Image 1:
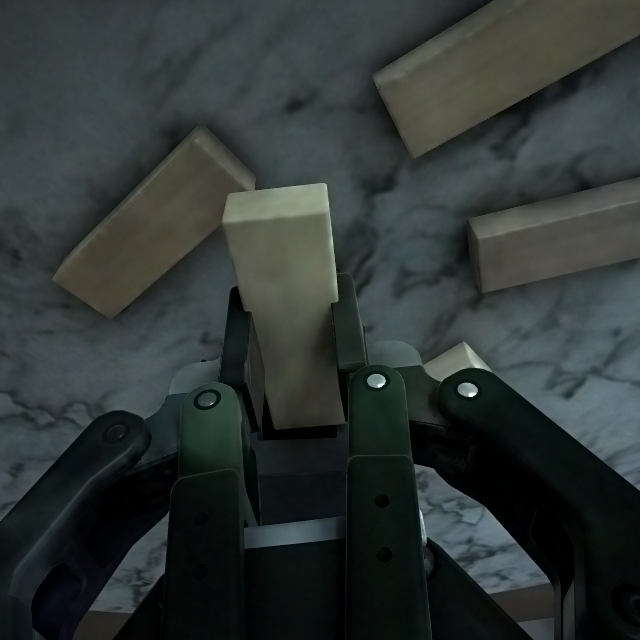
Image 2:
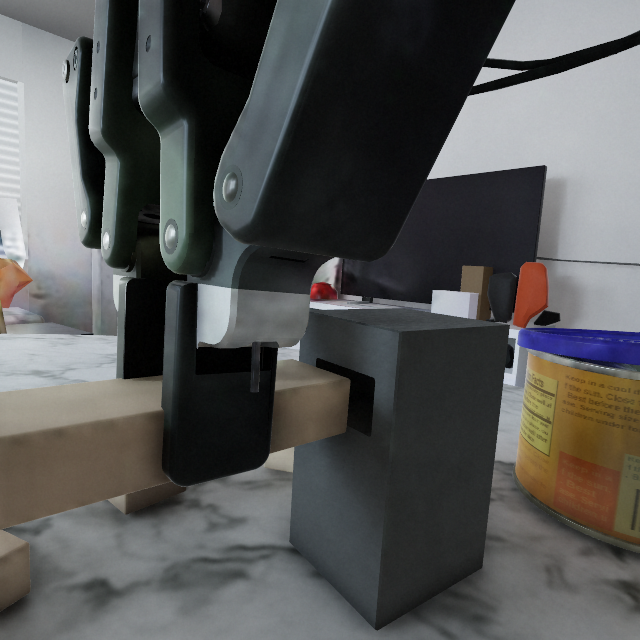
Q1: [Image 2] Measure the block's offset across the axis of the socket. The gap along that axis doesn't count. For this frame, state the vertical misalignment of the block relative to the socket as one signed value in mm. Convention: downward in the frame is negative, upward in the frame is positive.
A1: +1.4 mm

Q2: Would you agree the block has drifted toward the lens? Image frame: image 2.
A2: No

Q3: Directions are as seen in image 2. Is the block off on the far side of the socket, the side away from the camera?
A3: Yes

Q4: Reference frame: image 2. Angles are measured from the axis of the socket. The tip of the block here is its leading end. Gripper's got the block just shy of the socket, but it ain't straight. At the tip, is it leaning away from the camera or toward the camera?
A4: Away
